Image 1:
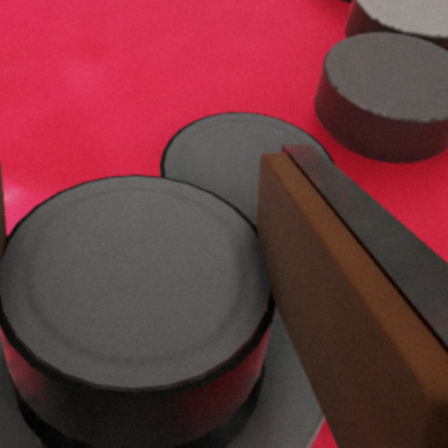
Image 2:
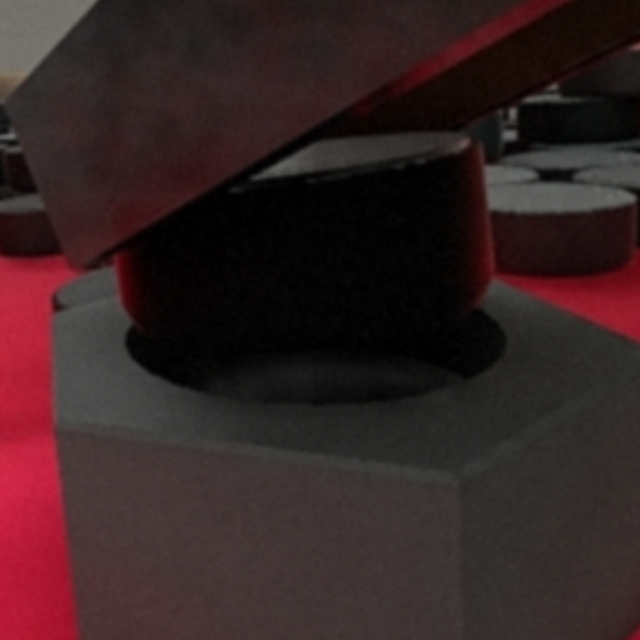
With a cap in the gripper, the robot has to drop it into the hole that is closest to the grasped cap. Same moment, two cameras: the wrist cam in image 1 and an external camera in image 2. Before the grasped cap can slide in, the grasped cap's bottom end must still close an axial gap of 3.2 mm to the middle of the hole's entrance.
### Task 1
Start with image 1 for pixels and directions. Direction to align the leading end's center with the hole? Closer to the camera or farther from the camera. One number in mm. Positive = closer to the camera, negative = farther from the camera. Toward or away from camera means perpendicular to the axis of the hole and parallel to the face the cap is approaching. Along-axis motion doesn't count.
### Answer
0

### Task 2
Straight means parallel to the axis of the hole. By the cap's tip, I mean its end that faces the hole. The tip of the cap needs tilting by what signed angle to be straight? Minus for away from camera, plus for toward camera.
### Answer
-4.4°

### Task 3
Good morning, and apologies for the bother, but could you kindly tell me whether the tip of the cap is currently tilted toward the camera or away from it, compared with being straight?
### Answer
Toward
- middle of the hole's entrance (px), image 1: [136, 345]
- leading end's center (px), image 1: [135, 332]
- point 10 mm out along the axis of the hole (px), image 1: [136, 306]
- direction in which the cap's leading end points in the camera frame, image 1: [0.00, 0.76, 0.65]
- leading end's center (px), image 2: [297, 297]
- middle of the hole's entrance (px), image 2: [302, 327]
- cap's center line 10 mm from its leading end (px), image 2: [284, 198]
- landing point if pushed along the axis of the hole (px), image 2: [299, 328]
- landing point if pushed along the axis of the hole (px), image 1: [135, 344]

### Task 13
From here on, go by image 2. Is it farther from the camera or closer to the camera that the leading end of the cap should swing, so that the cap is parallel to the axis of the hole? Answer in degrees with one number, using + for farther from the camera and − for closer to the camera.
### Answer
2.4

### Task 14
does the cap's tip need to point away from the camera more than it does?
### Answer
yes
